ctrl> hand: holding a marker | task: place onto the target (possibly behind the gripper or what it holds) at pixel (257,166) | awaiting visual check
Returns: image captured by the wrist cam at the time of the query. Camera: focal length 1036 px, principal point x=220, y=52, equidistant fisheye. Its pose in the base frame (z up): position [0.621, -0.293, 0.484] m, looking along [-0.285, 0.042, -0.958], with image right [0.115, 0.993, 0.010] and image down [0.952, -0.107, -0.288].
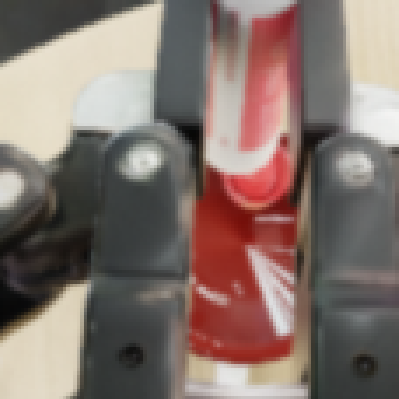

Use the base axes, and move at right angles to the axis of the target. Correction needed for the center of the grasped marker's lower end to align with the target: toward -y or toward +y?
+y
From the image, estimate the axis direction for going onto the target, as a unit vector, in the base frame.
[0.00, 0.00, -1.00]
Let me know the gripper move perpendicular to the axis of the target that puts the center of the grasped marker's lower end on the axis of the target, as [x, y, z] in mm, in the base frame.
[0.6, 6.2, 0.0]
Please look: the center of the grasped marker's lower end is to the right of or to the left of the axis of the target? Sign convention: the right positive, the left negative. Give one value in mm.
-6
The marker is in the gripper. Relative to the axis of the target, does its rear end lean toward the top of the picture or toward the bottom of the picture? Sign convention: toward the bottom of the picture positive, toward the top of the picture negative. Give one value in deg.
-7.2
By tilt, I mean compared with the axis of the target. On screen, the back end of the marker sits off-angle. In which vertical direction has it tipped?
Up
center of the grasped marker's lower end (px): x=238, y=138
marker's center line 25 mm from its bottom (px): x=242, y=99
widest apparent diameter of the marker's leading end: 79 px
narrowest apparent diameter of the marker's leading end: 74 px
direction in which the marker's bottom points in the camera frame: [-0.02, 0.41, 0.91]
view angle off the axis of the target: 10.7°
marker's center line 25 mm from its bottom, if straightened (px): x=241, y=113
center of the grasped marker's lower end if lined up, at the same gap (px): x=264, y=138
